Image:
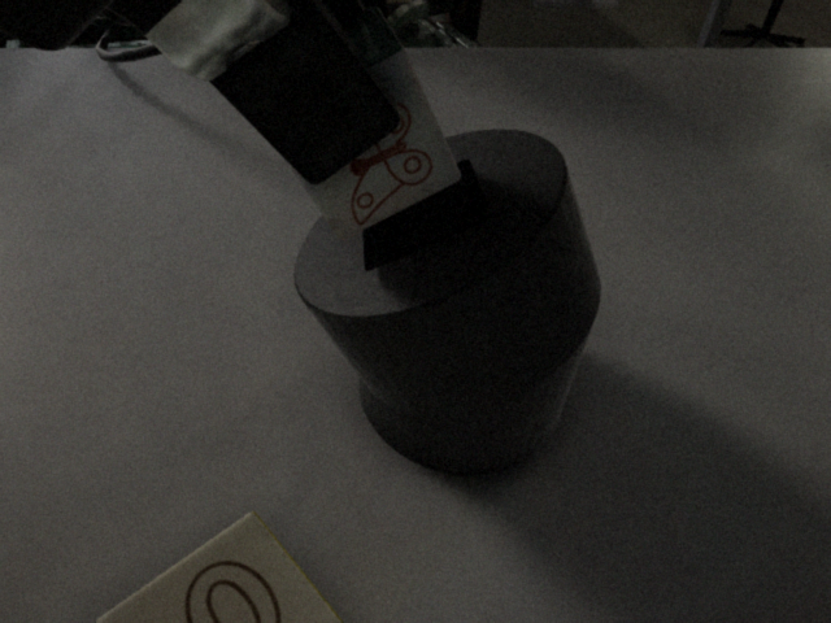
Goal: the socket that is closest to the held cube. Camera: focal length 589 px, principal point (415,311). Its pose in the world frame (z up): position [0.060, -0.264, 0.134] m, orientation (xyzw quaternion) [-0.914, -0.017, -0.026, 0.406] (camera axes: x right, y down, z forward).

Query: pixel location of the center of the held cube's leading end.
(388,178)
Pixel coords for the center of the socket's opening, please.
(420,211)
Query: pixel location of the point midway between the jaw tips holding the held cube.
(351,108)
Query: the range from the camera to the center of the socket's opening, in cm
14.6 cm
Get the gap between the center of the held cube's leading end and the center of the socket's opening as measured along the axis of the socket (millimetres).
11.4 mm
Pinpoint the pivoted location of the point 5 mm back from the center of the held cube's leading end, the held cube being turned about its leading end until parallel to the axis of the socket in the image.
(379,160)
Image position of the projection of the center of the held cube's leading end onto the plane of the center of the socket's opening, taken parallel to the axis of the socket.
(408,216)
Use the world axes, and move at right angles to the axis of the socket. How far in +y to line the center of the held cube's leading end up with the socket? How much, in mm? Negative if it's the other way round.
0.4
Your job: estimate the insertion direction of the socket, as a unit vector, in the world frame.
[0.46, -0.01, -0.89]
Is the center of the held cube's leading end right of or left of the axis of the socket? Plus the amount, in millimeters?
left, 3.1 mm
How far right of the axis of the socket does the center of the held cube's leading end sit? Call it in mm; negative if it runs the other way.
-3.1
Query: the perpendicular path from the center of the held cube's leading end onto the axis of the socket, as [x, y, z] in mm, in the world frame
[2.8, 0.4, 1.4]
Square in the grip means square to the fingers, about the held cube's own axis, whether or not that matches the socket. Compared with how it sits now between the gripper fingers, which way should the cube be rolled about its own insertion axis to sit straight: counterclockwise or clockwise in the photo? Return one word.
clockwise
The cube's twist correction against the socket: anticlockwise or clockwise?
The twist correction is clockwise.
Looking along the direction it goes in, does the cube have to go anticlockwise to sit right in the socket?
No
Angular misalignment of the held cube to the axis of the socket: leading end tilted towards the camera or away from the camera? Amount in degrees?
away, 6°
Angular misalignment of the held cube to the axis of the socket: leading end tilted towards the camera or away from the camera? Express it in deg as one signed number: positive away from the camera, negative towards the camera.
6
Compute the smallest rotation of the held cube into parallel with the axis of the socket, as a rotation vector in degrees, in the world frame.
[-5, 0, -3]
